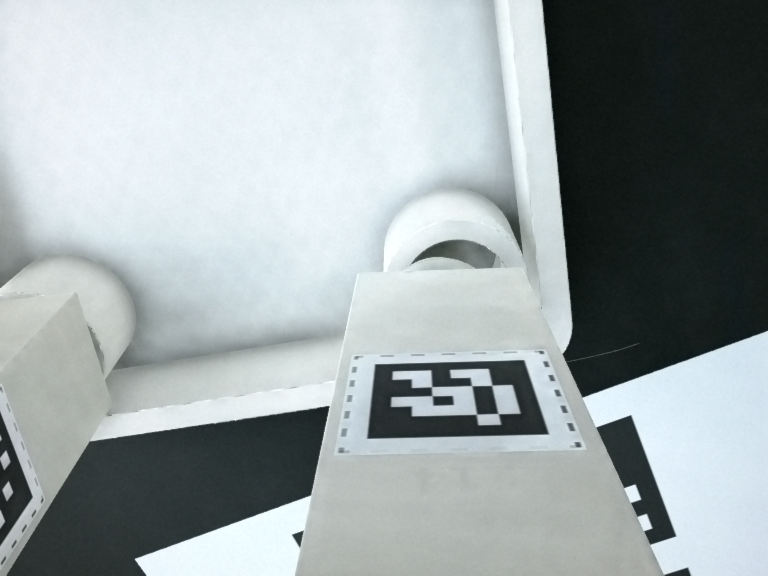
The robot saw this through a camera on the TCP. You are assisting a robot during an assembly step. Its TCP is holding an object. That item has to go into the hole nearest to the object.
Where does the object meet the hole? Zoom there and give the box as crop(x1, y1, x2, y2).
crop(190, 150, 560, 520)
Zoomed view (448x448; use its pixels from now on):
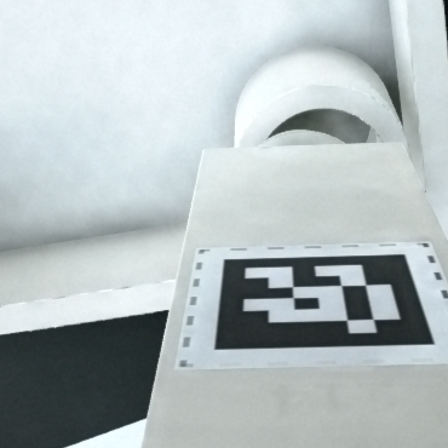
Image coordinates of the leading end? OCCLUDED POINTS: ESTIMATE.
[298, 181]
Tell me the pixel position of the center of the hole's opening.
[321, 170]
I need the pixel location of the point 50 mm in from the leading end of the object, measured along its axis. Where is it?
[311, 309]
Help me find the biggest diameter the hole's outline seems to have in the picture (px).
130 px
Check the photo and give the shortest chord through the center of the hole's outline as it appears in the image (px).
119 px
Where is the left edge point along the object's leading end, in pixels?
[244, 189]
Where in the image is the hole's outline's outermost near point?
[312, 109]
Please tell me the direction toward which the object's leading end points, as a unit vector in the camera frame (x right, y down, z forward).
[0.03, -0.32, 0.95]
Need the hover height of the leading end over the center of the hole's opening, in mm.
4 mm
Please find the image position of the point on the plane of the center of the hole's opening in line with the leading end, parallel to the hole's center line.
[297, 171]
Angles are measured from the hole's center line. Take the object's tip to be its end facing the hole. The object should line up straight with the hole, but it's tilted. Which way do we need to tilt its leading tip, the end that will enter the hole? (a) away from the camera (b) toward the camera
b
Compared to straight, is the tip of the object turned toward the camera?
No
